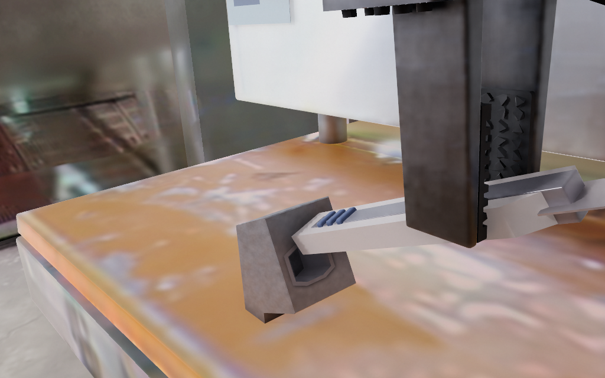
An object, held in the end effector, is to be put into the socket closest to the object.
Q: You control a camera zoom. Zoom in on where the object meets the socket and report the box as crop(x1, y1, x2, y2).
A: crop(230, 130, 430, 330)
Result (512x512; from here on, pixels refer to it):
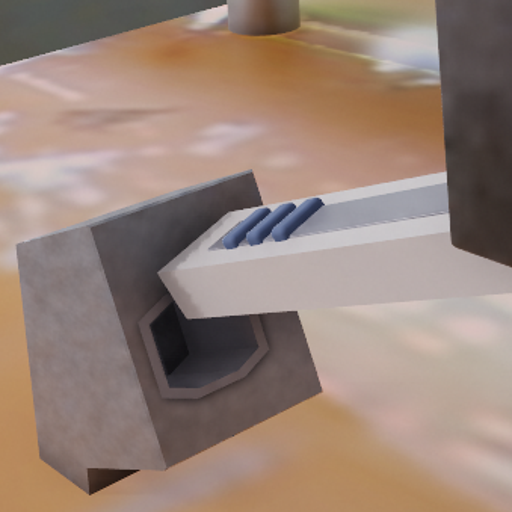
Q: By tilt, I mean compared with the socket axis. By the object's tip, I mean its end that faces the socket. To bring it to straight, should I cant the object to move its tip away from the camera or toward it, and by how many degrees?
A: Tip toward the camera, 2.5°
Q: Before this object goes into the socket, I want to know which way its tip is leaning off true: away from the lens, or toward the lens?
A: Away from the lens
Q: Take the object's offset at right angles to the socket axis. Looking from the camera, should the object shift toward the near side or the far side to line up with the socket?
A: Near side
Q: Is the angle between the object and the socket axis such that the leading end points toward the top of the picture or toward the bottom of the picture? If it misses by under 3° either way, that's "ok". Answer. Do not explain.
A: ok
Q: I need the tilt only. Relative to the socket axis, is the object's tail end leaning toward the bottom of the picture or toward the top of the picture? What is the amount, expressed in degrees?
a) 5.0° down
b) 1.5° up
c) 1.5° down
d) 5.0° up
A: c
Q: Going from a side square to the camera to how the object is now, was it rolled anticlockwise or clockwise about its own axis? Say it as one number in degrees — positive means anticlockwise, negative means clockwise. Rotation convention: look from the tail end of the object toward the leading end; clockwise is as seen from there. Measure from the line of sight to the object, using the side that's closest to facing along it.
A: 28.5
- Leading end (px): (208, 264)
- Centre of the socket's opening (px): (205, 336)
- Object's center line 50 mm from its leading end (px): (390, 238)
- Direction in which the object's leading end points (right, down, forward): [-0.52, 0.15, 0.84]
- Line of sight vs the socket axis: 34.8°
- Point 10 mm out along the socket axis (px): (238, 332)
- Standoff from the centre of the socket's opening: 1.1 mm
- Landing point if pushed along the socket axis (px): (204, 265)
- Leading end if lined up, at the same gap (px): (209, 335)
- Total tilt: 2.9°
